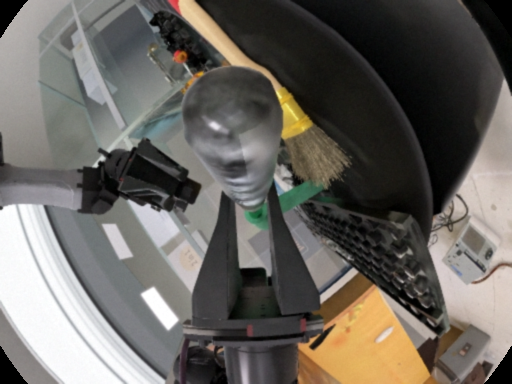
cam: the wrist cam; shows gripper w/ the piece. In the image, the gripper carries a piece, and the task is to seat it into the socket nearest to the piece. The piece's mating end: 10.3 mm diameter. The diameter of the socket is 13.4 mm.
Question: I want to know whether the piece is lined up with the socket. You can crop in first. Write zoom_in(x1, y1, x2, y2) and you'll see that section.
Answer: zoom_in(200, 150, 300, 250)
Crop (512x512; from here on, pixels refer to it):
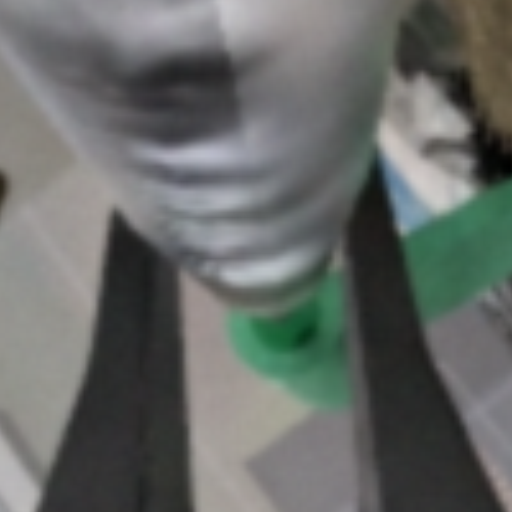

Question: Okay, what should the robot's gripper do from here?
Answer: Tilt the piece's rear end 14 deg to the left and 6 deg toward the top of the picture, pivoting on its leading end. Then guide it straight in.
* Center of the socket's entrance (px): (285, 316)
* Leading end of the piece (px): (278, 311)
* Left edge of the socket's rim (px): (249, 319)
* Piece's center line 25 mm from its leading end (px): (272, 285)
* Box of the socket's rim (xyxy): [250, 281, 320, 353]
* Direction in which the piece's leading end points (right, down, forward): [0.03, 0.25, 0.97]
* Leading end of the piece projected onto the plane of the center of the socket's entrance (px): (285, 317)
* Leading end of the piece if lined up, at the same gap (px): (278, 310)
